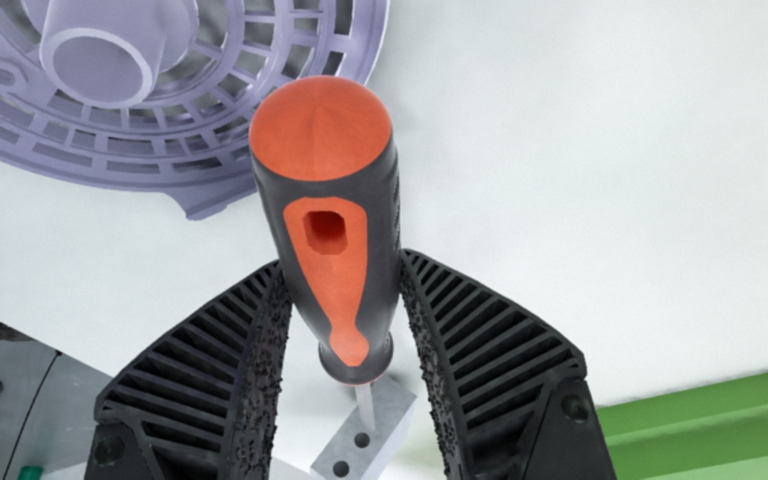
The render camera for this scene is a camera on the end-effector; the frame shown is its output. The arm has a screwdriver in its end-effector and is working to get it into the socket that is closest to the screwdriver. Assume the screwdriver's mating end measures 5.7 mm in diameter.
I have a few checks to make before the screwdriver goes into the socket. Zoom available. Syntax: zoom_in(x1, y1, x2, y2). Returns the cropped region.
zoom_in(320, 380, 420, 480)
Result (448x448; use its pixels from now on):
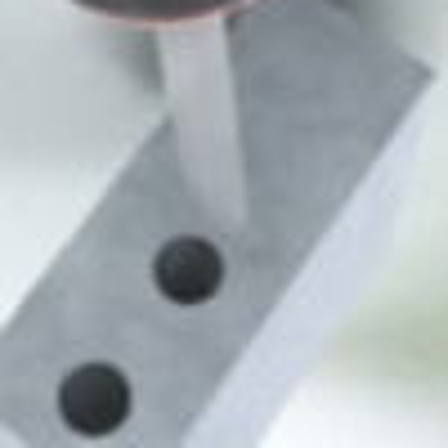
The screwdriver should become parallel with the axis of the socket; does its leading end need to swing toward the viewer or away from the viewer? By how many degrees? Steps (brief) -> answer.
Leading end at (222, 231)
50 mm back along its center line: (198, 76)
If it were straight, that would be at (257, 4)
The difference has a component of 76.8 px toward the viewer
At about 10.63 px/mm, that's 76.8 / 10.63 = 7.2 mm
Its rear end leans asin(7.2 / 50) = 8° that way, so its leading end points away from the viewer
=> toward, 8°
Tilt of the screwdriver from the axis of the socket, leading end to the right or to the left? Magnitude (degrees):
right, 5°
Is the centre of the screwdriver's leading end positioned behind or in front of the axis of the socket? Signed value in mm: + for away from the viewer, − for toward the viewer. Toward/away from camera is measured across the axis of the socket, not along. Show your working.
Leading end at (222, 231), socket at (188, 269)
Gap along the axis ≈ 8.0 mm
Pushed straight in, it lands at (218, 262)
Its miss has a component of 12.0 px away from the viewer
Scale that way ≈ 9.36 px/mm
Offset = 12.0 / 9.36 = 1.3 mm
=> 1.3
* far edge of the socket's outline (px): (193, 234)
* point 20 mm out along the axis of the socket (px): (198, 191)
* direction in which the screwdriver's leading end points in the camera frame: [0.02, 0.57, 0.82]
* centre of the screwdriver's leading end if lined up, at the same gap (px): (192, 239)
